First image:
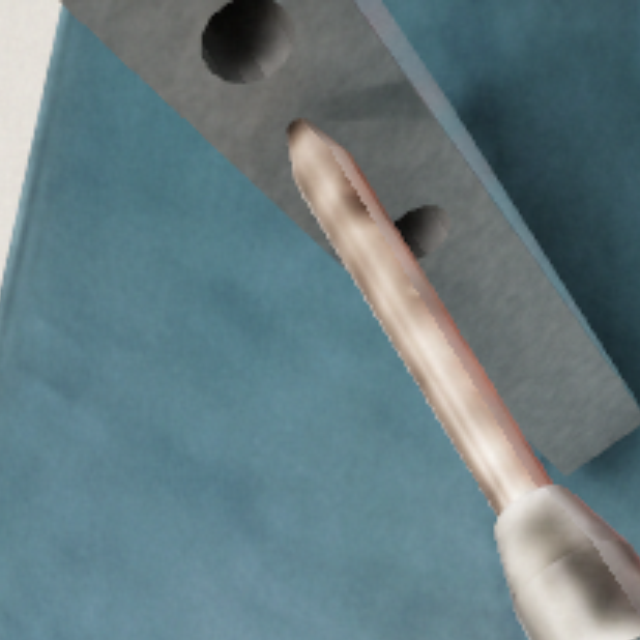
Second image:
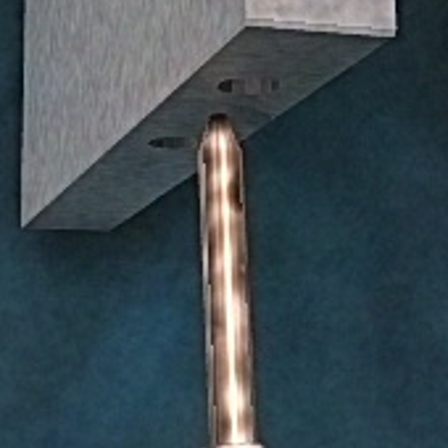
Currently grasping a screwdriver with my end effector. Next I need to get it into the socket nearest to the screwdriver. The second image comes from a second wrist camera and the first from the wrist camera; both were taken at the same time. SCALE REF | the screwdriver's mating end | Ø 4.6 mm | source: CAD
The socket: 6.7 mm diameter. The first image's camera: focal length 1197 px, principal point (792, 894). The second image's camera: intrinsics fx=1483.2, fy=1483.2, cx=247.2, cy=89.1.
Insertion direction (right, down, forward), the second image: [-0.02, -0.97, 0.25]
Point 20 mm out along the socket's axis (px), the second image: (253, 283)
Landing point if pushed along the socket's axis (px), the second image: (218, 101)
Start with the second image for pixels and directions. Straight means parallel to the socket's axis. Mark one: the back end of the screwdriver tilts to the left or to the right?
right
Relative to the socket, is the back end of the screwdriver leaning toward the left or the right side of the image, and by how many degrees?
Toward the right side, 2 degrees
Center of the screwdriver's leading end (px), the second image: (218, 116)
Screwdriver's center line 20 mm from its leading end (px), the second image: (227, 304)
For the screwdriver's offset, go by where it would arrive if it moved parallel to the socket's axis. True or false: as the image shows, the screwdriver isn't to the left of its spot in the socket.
False
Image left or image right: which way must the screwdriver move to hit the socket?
Image right
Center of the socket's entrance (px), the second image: (249, 86)
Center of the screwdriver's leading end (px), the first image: (299, 130)
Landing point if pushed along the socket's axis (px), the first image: (287, 111)
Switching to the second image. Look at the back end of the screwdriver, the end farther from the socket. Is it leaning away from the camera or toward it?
Toward it
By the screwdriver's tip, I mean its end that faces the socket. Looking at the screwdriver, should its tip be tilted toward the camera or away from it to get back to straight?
toward
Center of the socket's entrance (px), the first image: (248, 41)
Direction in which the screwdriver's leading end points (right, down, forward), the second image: [-0.05, -0.94, 0.34]
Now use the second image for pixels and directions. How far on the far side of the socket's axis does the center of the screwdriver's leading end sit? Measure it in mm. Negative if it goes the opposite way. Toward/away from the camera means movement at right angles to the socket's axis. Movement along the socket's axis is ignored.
6
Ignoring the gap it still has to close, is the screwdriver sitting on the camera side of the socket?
No
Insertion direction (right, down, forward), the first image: [-0.53, -0.85, 0.00]
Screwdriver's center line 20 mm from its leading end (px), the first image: (434, 352)
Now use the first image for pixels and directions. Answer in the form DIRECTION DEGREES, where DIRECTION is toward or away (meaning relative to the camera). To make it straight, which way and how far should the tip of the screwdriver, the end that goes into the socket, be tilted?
toward 5
